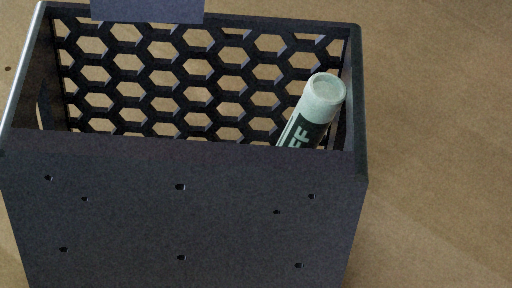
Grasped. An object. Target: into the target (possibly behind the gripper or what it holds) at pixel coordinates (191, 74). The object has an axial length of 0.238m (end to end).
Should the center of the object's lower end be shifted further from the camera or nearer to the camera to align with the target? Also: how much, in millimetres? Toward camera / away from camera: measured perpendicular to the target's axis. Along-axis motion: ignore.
Nearer, 12.6 mm

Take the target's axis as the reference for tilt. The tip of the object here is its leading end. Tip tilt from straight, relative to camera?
2° away from the camera.

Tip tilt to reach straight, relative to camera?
2° toward the camera.

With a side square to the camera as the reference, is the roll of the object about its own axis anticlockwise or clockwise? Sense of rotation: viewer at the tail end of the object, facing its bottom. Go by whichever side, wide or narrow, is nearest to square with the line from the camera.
Clockwise

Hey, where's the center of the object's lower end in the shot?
[146, 14]

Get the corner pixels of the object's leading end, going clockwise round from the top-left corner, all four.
[90, 4], [203, 8], [202, 24], [88, 20]

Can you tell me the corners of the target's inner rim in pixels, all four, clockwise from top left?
[45, 5], [350, 28], [354, 151], [10, 127]

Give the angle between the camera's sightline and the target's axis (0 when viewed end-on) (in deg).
43°

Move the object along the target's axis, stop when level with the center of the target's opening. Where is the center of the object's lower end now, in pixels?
[148, 52]
